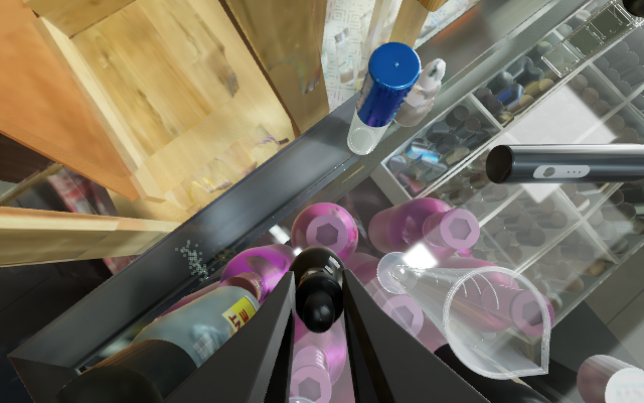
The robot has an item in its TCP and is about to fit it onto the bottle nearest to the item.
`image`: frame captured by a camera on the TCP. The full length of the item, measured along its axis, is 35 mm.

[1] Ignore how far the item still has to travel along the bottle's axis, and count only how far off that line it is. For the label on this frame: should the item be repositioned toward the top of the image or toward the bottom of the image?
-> Top
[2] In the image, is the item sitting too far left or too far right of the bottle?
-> Right
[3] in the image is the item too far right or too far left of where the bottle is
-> too far right
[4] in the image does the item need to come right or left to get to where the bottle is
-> left
